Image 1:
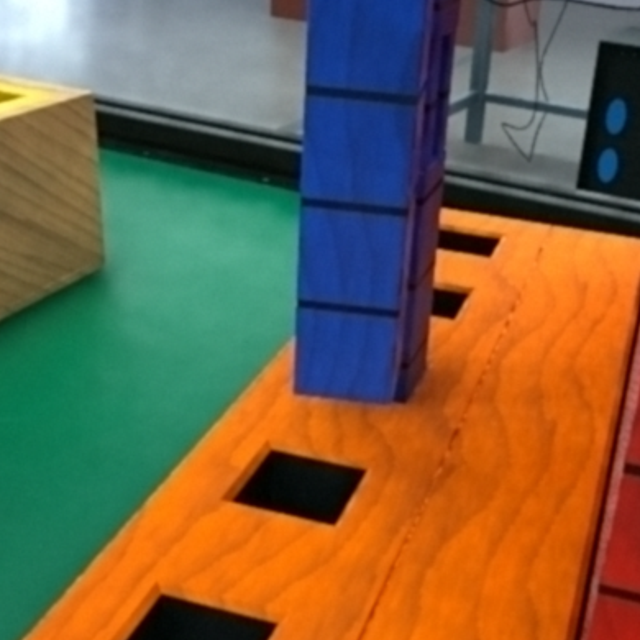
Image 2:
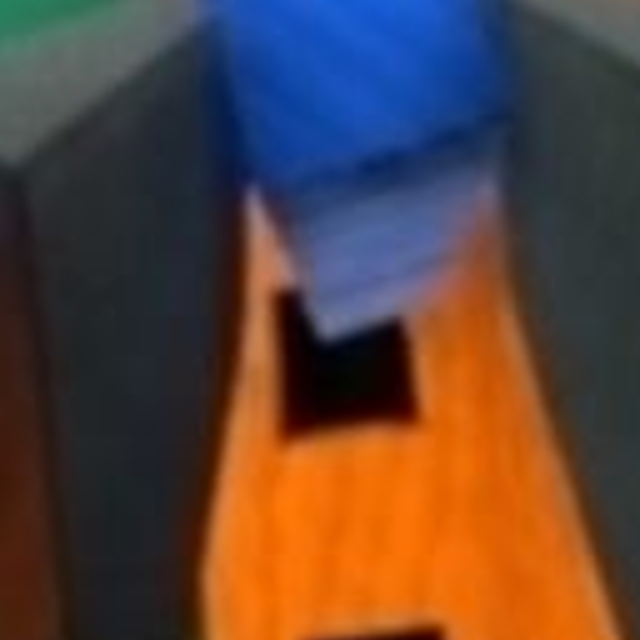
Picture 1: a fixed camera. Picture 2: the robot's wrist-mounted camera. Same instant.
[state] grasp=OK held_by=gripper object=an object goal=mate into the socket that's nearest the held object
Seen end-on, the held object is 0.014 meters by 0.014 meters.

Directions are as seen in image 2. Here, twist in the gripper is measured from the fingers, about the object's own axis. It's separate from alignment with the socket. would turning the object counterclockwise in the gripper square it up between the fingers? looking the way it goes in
no
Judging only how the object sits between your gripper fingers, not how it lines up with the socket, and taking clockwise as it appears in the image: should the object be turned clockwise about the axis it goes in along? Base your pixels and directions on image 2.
Yes
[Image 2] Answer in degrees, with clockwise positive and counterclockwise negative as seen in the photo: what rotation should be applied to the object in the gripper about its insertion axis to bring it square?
+13°
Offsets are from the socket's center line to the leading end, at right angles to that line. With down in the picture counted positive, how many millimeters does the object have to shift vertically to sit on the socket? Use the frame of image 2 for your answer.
10 mm
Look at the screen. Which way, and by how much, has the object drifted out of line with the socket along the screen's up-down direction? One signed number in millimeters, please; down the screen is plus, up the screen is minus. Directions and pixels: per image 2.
-10 mm
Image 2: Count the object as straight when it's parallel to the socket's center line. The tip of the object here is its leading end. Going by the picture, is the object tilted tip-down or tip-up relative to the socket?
tip-down
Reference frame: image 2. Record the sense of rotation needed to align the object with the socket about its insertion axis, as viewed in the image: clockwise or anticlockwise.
clockwise
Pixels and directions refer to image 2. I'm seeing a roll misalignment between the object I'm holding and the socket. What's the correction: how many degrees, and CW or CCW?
10° CW
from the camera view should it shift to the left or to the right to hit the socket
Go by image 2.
to the left
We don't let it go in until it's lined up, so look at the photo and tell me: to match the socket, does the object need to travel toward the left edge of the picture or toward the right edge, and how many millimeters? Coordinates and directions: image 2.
Toward the left edge, 2 mm
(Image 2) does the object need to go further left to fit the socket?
yes
